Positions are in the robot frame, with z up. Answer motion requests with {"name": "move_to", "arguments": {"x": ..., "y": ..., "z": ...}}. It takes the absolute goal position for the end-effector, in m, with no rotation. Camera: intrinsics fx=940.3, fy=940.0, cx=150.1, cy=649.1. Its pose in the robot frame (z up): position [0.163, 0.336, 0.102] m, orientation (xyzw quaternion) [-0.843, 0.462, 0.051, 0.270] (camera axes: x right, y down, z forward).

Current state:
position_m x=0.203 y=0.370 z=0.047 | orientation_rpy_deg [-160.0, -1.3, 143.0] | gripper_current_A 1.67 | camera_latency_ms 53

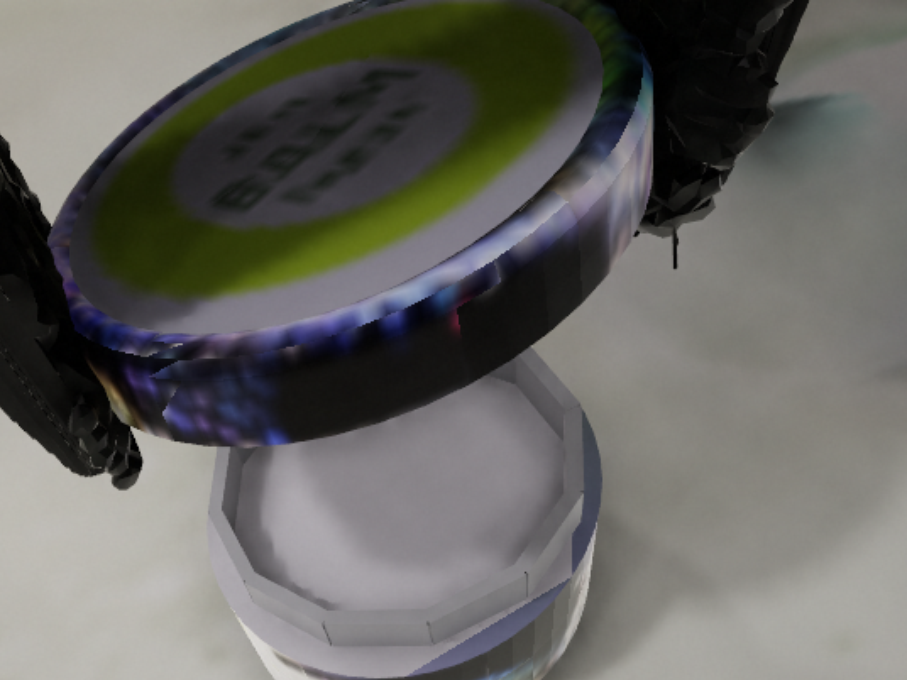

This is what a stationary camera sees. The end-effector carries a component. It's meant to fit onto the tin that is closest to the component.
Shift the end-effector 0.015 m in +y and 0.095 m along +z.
{"name": "move_to", "arguments": {"x": 0.203, "y": 0.385, "z": 0.142}}
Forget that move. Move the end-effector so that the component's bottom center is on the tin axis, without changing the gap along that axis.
{"name": "move_to", "arguments": {"x": 0.203, "y": 0.370, "z": 0.047}}
